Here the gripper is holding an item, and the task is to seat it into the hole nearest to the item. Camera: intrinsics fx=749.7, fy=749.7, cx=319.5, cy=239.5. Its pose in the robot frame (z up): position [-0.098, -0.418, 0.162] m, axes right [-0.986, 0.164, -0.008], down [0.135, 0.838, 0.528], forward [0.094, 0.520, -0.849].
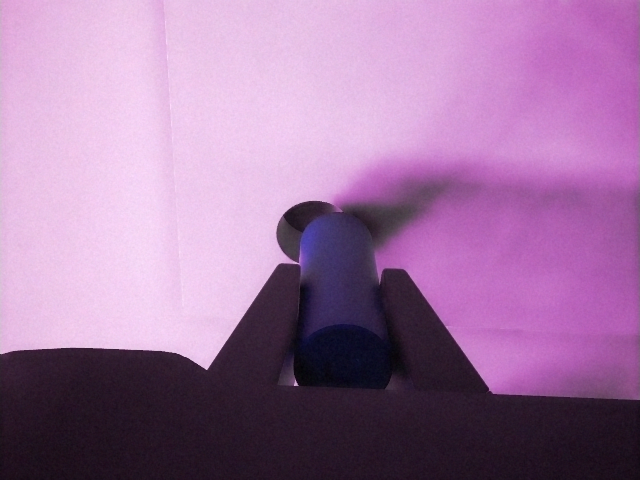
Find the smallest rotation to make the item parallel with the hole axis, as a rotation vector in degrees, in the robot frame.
[-9, 2, 0]
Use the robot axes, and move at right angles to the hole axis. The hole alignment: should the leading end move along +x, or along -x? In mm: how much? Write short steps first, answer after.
Move right ≈ -4.7 mm, along [-0.99, 0.16, 0.00]
Move to the far side ≈ 0.2 mm, along [0.16, 0.99, 0.00]
x: -4.7 × -0.99 + 0.2 × 0.16 = 4.7 mm
Answer: 4.7 mm +x
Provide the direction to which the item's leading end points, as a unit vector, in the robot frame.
[0.04, 0.15, -0.99]
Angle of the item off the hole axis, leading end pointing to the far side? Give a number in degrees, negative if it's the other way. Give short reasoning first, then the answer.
If it were straight, the item would be seen about 32° from end-on
It's seen about 23° from end-on
Its tail end leans 32 - 23 = 9° to the near side, so its leading end points to the far side
Answer: 9
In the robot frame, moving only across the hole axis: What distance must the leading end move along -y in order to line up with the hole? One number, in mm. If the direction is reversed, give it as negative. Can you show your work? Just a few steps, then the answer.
Move right ≈ -4.7 mm, along [-0.99, 0.16, 0.00]
Move to the far side ≈ 0.2 mm, along [0.16, 0.99, 0.00]
y: -4.7 × 0.16 + 0.2 × 0.99 = -0.6 mm
Answer: 0.6
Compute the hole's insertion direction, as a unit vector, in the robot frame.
[0.00, 0.00, -1.00]
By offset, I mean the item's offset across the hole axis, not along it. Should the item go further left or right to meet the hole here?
left
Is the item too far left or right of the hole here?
right
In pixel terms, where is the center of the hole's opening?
(314, 234)
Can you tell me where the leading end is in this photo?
(336, 244)
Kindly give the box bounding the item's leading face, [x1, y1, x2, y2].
[300, 211, 372, 277]
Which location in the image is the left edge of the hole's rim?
(276, 234)
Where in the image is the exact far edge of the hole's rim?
(315, 266)
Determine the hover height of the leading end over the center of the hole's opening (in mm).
4.5
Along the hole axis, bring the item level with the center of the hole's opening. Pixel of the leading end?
(336, 233)
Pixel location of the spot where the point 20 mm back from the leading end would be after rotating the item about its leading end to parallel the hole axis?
(337, 300)
